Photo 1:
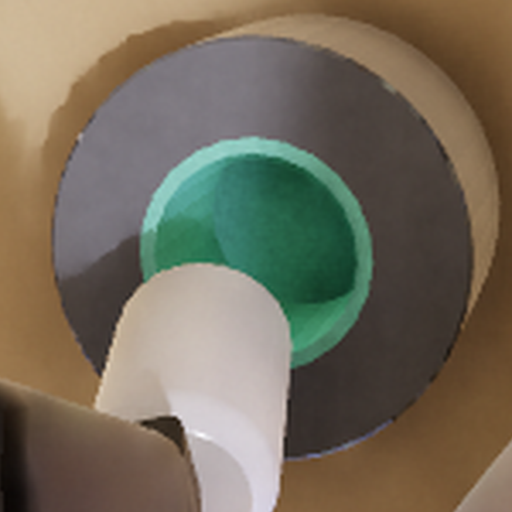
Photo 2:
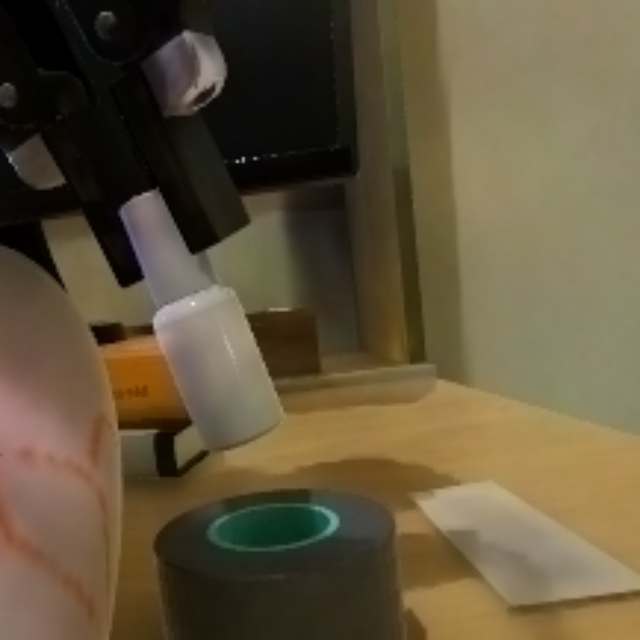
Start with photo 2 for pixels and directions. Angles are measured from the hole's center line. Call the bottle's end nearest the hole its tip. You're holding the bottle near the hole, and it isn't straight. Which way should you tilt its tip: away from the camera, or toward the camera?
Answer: toward

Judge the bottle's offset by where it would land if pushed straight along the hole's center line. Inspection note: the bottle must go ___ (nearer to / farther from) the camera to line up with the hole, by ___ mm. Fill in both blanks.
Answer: Nearer to, 3.6 mm

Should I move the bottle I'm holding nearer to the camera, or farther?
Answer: I should move it nearer.

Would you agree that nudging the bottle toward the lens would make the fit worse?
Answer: No

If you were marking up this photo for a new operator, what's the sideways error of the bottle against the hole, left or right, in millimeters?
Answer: Left, 3.8 mm

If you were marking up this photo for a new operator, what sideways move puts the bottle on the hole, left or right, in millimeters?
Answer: Right, 3.8 mm

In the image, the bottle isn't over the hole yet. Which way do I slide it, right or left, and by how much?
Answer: Right, 3.8 mm

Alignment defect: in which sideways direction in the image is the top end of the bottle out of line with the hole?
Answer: Left

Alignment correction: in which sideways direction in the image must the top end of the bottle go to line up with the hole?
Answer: Right

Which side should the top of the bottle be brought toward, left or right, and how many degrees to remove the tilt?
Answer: Right, 16°
